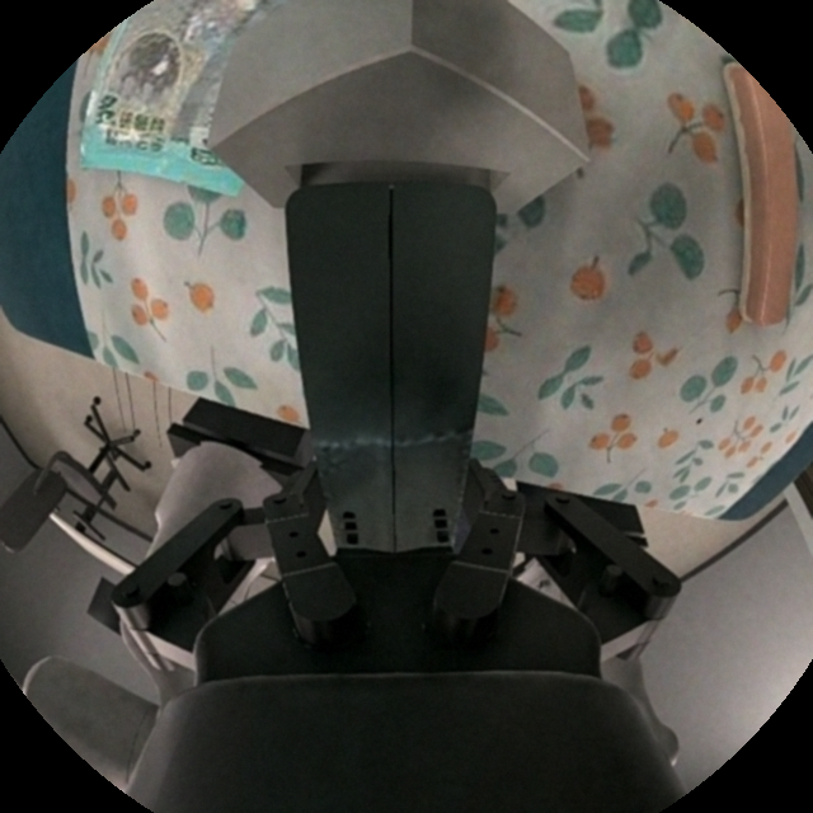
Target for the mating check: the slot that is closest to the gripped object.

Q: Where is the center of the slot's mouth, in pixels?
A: (397, 174)
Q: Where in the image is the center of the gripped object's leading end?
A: (391, 184)
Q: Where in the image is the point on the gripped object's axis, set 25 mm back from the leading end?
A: (390, 261)
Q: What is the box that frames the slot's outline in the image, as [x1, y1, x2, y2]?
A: [283, 166, 511, 193]
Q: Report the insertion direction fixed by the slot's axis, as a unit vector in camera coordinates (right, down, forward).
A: [0.02, -0.96, -0.26]
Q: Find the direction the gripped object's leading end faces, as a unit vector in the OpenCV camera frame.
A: [0.01, -0.85, -0.52]
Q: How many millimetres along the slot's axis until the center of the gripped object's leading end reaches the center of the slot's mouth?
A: 3.7 mm
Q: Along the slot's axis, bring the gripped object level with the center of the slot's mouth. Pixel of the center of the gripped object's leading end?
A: (391, 173)
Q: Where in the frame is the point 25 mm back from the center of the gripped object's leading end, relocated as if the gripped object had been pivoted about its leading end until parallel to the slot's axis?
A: (389, 260)
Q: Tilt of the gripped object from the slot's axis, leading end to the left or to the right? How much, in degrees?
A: 1° left
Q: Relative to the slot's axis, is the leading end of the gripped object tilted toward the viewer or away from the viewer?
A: Toward
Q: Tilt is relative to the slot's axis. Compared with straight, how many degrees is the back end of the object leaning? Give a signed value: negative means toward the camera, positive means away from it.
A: +16°
